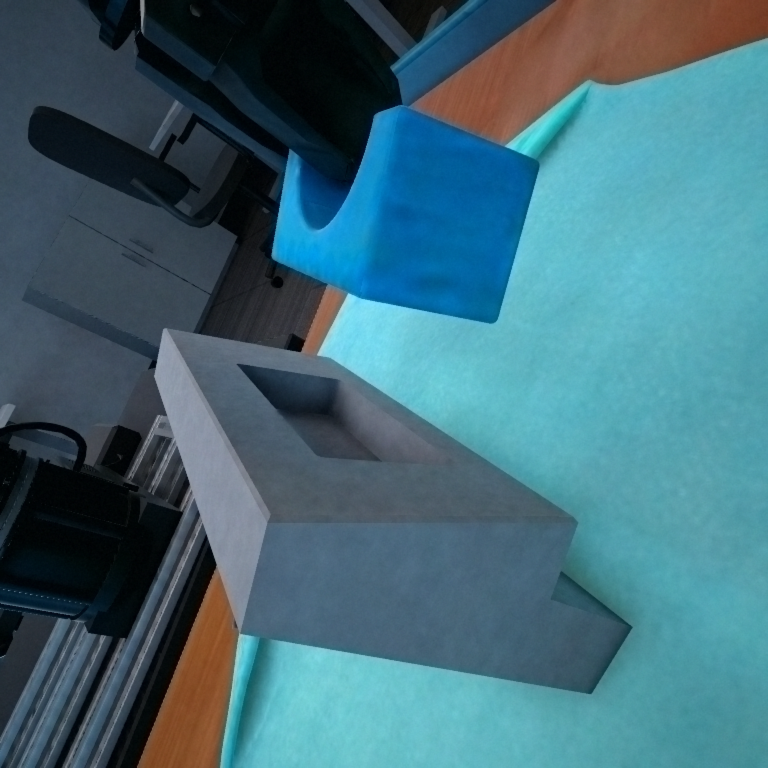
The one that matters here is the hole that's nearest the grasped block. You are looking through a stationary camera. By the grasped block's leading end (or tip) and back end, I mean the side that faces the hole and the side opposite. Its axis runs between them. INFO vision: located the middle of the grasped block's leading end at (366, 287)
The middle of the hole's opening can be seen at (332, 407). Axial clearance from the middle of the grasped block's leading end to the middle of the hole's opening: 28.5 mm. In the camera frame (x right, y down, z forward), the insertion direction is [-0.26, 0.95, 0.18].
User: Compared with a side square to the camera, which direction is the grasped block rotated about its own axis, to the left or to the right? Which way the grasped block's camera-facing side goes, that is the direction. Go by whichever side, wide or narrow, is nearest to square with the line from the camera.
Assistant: right
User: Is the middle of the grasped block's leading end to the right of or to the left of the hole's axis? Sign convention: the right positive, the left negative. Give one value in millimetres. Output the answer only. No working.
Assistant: 0.6
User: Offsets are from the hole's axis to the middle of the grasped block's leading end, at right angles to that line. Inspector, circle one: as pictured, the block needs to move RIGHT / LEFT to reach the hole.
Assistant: Left
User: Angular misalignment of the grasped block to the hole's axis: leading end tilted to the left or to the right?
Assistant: right
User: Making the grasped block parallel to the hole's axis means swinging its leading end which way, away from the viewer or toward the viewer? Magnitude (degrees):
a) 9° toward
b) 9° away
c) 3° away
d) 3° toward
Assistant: d
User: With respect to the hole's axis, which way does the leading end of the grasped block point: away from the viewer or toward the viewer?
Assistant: away
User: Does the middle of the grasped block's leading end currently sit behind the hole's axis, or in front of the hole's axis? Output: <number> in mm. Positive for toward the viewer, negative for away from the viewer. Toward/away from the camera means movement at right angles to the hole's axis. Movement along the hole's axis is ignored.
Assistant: 0.4
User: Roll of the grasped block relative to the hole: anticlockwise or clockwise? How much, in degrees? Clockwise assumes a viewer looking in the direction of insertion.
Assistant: 2° clockwise
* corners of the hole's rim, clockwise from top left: (235, 363), (340, 379), (461, 467), (317, 457)
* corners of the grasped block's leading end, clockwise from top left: (269, 259), (370, 280), (498, 326), (358, 299)
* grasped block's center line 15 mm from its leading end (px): (381, 218)
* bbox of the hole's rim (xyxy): [235, 363, 461, 467]
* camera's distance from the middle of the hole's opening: 12.1 cm
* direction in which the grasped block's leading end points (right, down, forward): [-0.23, 0.95, 0.23]
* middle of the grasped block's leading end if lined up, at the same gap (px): (363, 286)
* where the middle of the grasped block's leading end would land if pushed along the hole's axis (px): (334, 408)
